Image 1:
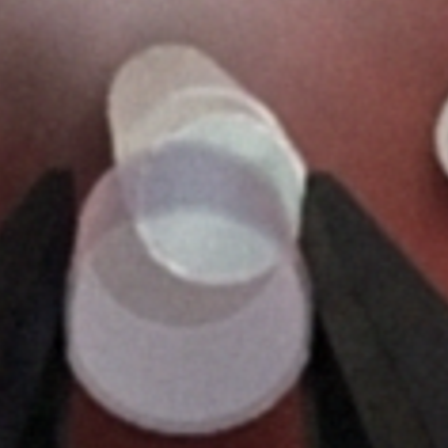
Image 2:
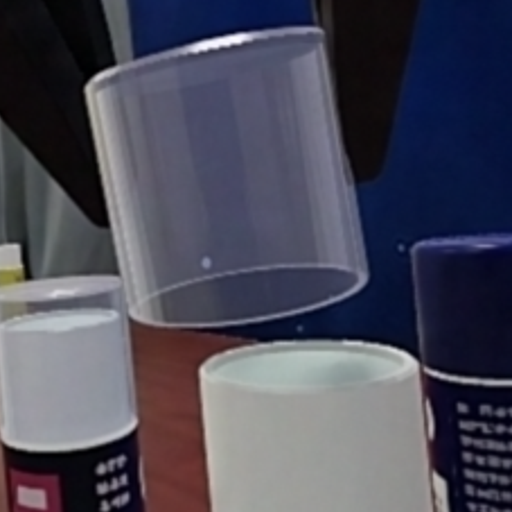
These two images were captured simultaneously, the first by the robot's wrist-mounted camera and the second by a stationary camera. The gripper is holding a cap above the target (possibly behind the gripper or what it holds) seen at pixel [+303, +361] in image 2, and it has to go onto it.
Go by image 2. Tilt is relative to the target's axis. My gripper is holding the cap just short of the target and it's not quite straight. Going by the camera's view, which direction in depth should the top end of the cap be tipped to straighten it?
Away from the camera
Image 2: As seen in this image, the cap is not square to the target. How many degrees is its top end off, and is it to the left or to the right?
4 degrees, to the left
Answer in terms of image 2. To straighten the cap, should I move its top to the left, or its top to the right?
Top to the right
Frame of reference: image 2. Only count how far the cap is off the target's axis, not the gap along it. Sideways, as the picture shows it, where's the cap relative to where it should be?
Too far left
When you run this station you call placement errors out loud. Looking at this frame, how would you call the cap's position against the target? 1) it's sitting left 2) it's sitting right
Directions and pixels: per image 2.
1
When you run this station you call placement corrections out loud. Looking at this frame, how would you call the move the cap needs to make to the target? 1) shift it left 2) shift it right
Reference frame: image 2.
2
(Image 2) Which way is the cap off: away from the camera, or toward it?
toward
